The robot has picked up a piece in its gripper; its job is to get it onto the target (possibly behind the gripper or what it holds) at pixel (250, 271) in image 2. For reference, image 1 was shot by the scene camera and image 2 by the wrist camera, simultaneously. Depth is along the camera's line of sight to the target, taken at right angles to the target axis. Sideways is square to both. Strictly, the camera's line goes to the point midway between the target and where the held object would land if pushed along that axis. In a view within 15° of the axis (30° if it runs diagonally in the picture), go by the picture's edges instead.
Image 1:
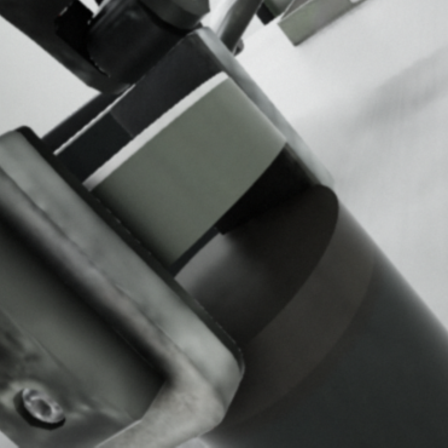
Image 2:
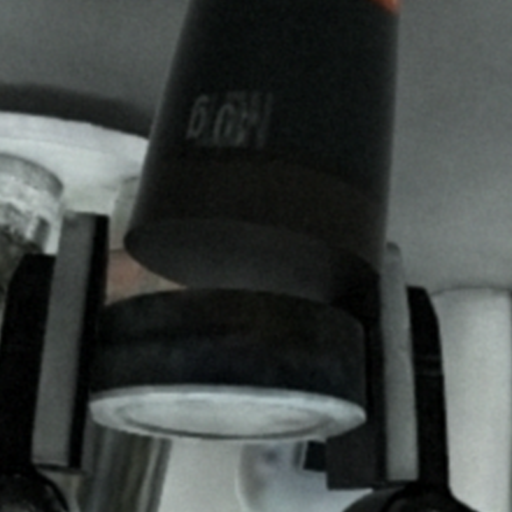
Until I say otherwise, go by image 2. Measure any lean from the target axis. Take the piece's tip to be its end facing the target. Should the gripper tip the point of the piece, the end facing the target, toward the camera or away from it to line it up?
Toward the camera
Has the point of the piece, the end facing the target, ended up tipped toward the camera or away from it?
Away from it
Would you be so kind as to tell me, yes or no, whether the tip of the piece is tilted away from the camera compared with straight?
Yes
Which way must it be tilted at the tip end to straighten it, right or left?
right
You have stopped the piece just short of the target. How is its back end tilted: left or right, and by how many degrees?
Right, 8°
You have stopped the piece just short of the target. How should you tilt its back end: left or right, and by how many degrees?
Left, 8°
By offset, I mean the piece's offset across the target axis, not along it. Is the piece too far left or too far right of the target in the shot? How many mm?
Left, 2 mm
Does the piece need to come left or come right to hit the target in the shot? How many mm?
Right, 2 mm
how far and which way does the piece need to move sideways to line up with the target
2 mm right
